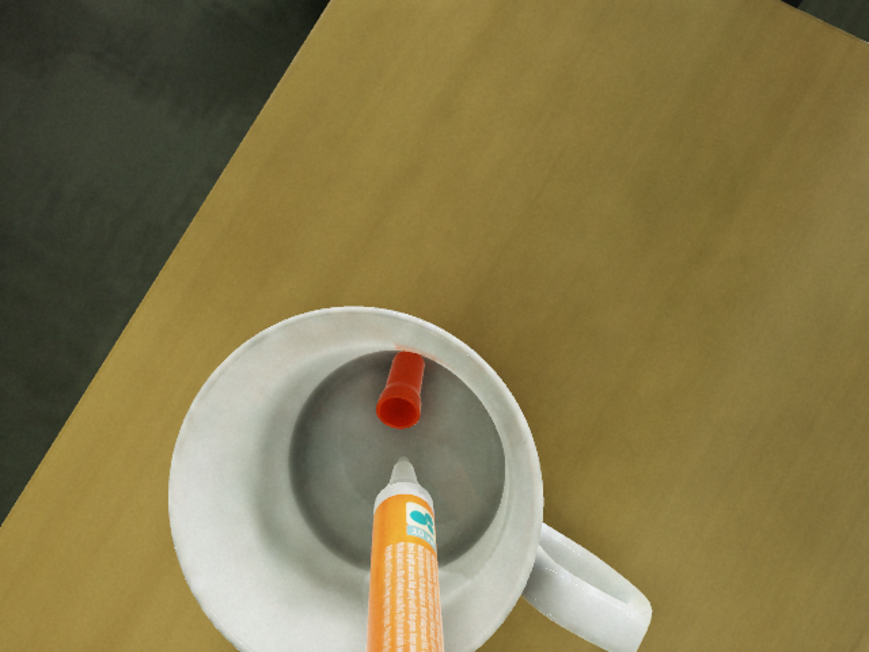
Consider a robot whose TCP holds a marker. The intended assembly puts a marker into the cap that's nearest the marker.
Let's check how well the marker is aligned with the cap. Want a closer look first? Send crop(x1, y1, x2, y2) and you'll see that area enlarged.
crop(300, 360, 530, 590)
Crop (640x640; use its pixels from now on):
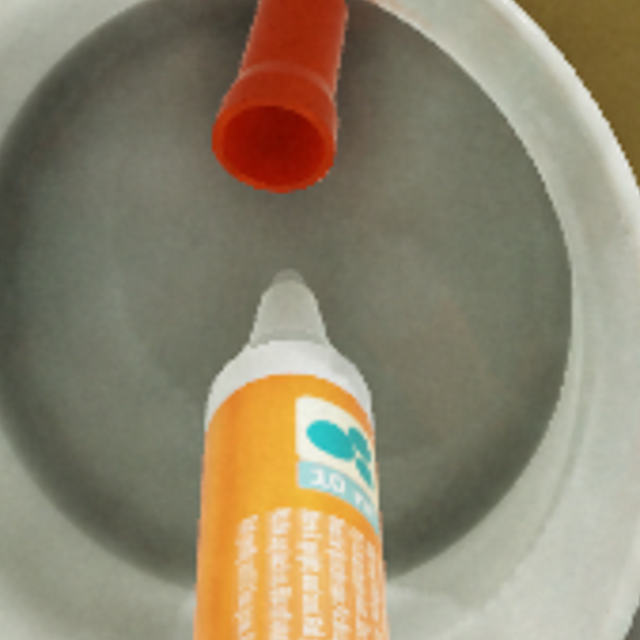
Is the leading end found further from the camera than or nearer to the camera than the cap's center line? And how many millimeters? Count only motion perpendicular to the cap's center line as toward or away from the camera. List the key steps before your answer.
Leading end at [288, 280], cap at [273, 145]
Gap along the axis ≈ 19.3 mm
Pushed straight in, it lands at [309, 164]
Its miss has a component of 11.4 px further from the camera
Scale that way ≈ 6.0 px/mm
Offset = 11.4 / 6.0 = 1.9 mm
Answer: Further, 1.9 mm
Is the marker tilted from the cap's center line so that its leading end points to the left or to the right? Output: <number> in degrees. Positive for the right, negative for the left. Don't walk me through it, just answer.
-6
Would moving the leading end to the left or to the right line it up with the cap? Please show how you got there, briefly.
Leading end at [288, 280], cap at [273, 145]
Gap along the axis ≈ 19.3 mm
Pushed straight in, it lands at [309, 164]
Its miss has a component of 39.5 px to the right
Scale that way ≈ 8.17 px/mm
Offset = 39.5 / 8.17 = 4.8 mm
Answer: Left
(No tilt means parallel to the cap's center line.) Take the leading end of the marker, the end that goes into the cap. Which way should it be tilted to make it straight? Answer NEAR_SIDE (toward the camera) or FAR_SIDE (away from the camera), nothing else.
NEAR_SIDE
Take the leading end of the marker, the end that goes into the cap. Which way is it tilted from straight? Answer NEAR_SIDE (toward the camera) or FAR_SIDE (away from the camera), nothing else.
FAR_SIDE
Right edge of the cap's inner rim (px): [324, 155]
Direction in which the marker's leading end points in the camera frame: [-0.05, -0.33, 0.94]
